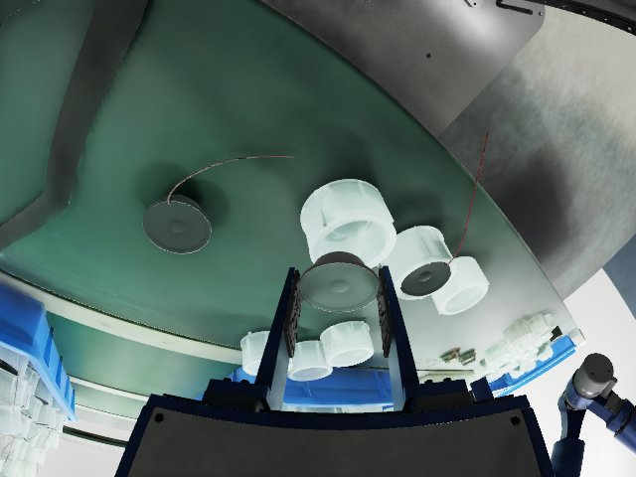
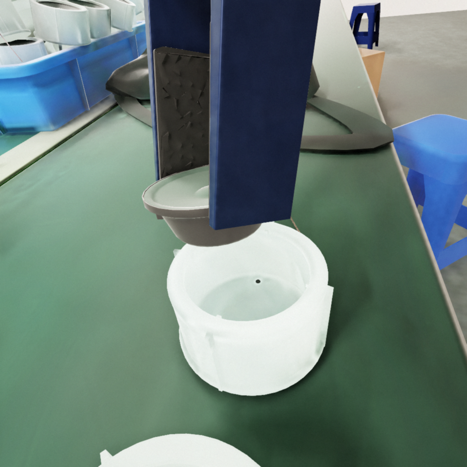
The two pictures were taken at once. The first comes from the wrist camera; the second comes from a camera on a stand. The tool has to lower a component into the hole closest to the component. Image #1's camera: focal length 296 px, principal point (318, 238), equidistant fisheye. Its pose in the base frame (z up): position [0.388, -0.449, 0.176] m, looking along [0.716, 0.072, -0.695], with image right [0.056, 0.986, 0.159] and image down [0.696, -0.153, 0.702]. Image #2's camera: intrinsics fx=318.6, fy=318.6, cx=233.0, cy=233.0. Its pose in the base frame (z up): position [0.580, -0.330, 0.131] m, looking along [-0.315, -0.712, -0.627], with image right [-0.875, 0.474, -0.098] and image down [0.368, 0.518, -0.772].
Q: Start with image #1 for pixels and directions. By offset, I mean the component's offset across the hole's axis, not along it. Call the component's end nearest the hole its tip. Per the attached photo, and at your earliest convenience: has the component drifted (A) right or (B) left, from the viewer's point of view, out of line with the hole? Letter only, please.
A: B

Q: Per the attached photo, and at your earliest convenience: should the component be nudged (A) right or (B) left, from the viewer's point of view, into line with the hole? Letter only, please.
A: A

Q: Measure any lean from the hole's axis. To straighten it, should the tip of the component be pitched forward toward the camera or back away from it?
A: The tip should be pitched forward toward the camera.

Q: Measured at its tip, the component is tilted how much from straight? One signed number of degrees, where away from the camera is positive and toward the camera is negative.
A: +6°

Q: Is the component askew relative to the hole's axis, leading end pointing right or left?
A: right

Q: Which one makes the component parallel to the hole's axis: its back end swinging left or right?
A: right
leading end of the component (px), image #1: (339, 267)
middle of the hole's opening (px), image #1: (354, 248)
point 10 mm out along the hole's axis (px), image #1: (357, 258)
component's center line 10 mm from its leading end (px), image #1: (339, 278)
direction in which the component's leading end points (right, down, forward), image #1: [0.05, -0.68, 0.74]
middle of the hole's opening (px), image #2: (245, 267)
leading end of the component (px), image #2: (220, 228)
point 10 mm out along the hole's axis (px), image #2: (243, 248)
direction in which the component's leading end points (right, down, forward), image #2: [0.14, 0.88, 0.45]
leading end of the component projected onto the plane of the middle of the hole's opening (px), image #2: (223, 250)
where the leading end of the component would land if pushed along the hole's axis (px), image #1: (335, 254)
